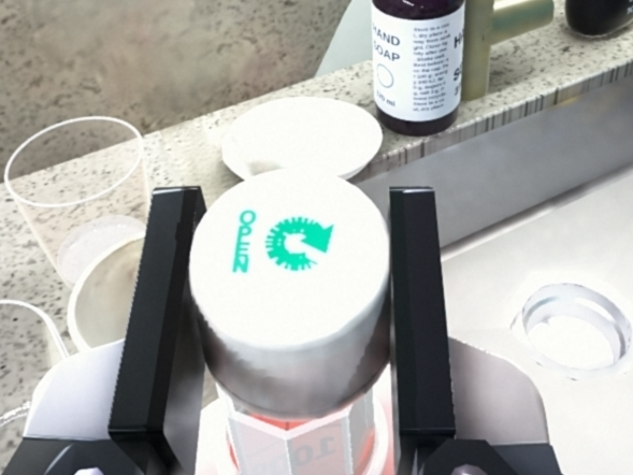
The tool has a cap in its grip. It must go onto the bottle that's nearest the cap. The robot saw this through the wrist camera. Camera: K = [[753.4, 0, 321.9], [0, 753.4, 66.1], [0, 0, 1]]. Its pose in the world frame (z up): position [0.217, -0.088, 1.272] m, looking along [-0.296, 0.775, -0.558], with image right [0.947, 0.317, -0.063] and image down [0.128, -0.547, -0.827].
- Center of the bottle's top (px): (291, 362)
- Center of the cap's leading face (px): (299, 321)
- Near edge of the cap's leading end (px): (313, 423)
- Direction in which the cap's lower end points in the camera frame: [0.03, 0.69, 0.72]
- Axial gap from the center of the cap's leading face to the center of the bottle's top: 8.3 mm
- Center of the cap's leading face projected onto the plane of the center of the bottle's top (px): (302, 352)
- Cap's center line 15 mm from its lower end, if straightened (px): (291, 260)
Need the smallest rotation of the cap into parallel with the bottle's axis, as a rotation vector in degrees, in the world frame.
[-11, -5, 0]
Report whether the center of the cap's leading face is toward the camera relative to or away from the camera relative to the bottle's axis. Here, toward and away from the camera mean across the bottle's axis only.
Away
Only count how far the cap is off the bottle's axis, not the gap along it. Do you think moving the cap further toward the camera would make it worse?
No
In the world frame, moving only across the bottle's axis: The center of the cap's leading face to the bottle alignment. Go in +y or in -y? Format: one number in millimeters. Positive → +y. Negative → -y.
-2.5
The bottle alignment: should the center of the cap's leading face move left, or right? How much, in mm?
Left, 2.2 mm
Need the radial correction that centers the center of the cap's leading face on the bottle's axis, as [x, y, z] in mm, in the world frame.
[-1.2, -2.5, 0.0]
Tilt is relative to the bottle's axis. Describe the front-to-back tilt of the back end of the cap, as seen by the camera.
Leaning toward the camera
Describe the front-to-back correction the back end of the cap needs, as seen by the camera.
Leaning away from the camera
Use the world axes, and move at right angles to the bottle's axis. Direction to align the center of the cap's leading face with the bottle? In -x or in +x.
-x
